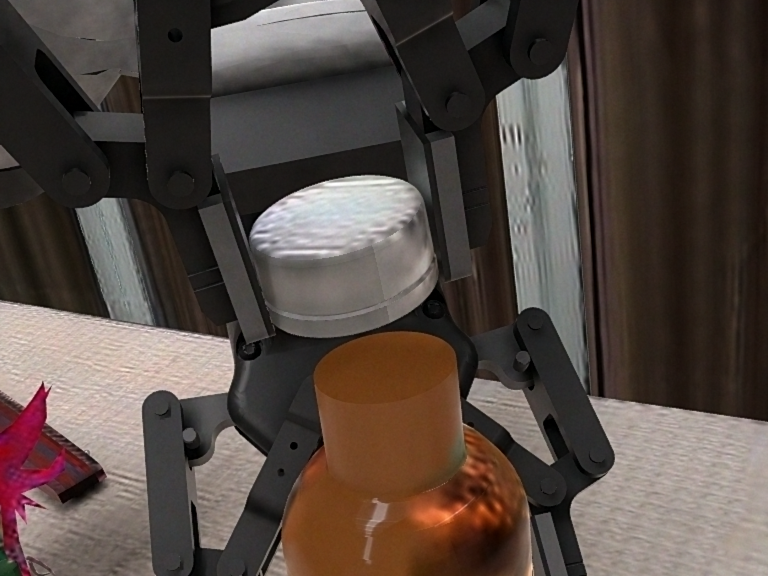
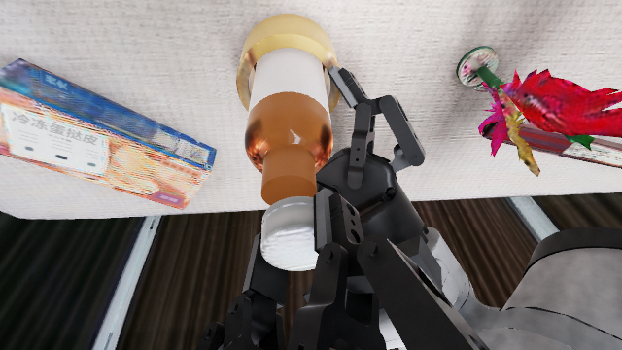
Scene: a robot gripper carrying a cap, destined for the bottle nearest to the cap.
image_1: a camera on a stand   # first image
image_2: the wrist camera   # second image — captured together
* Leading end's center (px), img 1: [351, 287]
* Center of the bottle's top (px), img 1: [384, 365]
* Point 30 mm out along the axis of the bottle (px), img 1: [365, 248]
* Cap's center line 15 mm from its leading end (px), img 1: [336, 230]
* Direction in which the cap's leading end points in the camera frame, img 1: [0.20, 0.84, 0.50]
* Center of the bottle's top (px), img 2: [289, 194]
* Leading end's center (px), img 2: [299, 221]
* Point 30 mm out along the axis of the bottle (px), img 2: [289, 238]
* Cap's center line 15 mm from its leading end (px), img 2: [300, 244]
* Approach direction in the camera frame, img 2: [-0.07, -0.74, 0.67]
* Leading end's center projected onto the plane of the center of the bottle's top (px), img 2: [298, 193]
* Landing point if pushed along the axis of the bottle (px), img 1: [364, 362]

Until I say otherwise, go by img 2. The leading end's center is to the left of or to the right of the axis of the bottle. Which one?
Right

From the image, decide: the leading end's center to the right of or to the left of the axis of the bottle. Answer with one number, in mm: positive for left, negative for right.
-5.4

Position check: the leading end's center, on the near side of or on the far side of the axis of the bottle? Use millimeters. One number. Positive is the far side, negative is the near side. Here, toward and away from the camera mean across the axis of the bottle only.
-0.2

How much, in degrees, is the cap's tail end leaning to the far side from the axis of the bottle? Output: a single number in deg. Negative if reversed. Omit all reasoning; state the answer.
-7.2

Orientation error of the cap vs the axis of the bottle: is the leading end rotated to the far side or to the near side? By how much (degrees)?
Far side, 7.2°

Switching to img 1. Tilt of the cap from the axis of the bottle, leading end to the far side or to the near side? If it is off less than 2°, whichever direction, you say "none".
Far side

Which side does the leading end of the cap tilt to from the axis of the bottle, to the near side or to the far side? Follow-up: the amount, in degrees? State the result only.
Far side, 5.8°
